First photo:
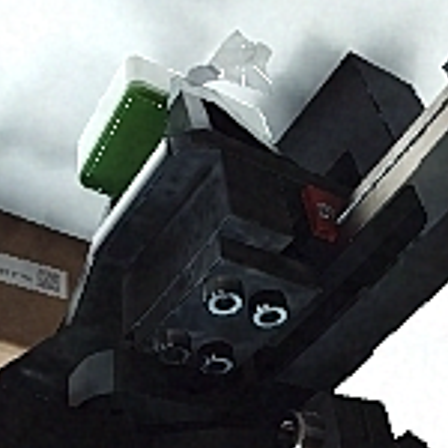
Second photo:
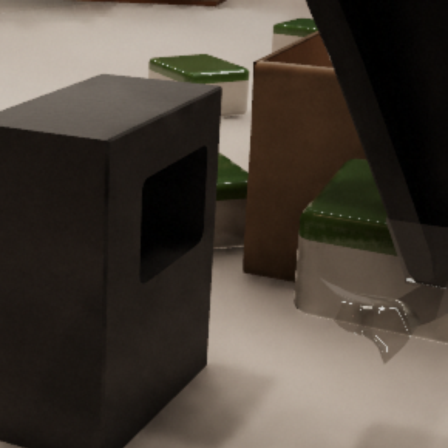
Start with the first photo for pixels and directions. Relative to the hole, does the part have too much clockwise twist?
No.

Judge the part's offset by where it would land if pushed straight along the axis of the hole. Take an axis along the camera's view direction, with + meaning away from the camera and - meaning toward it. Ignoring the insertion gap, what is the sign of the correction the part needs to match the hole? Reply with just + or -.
+

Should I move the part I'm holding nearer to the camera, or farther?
I should move it farther.

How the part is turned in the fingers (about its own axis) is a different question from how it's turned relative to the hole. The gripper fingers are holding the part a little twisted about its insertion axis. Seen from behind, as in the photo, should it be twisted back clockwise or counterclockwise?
Clockwise

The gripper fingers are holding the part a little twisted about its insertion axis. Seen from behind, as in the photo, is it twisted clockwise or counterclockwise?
Counterclockwise
